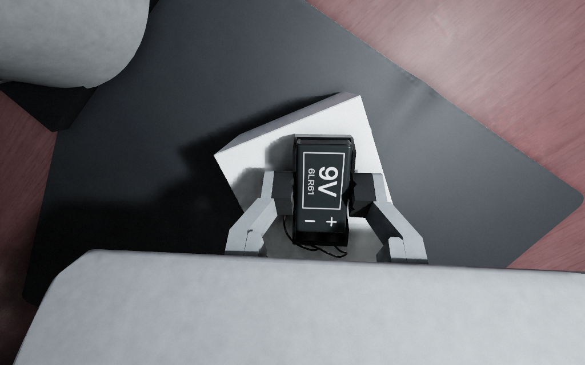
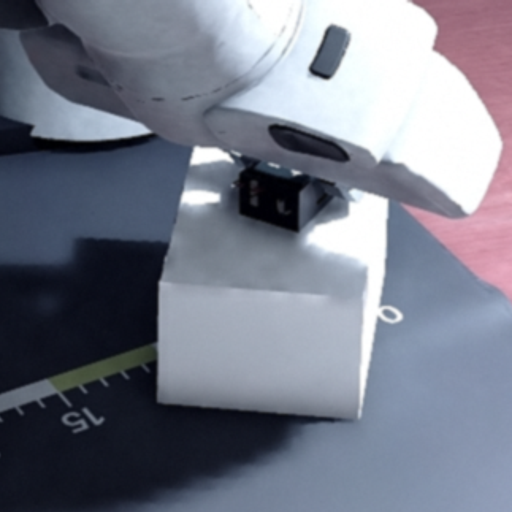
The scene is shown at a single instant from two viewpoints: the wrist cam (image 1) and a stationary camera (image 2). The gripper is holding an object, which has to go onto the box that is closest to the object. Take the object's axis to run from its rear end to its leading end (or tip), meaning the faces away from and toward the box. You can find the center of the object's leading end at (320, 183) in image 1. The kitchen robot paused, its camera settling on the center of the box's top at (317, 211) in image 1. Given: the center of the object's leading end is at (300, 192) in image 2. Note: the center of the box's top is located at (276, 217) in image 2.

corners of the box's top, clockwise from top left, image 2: (194, 139), (390, 154), (364, 299), (157, 283)
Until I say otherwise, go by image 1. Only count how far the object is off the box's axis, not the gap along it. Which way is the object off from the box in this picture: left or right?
right
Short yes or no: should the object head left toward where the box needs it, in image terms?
Yes
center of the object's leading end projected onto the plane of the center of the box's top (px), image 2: (300, 196)
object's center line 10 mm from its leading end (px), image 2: (300, 172)
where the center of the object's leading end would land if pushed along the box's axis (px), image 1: (320, 181)
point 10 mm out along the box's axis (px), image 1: (318, 219)
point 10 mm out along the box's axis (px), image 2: (277, 197)
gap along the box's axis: 0.19 cm
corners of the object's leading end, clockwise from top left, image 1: (295, 133), (350, 134), (342, 226), (294, 225)
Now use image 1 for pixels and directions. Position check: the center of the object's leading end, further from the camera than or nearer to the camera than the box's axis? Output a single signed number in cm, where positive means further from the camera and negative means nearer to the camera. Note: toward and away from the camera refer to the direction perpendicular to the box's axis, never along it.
-1.84
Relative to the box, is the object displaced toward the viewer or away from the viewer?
Toward the viewer
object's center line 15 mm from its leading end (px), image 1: (321, 193)
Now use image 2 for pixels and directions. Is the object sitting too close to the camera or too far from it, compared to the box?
Too far
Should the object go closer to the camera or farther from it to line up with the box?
Closer
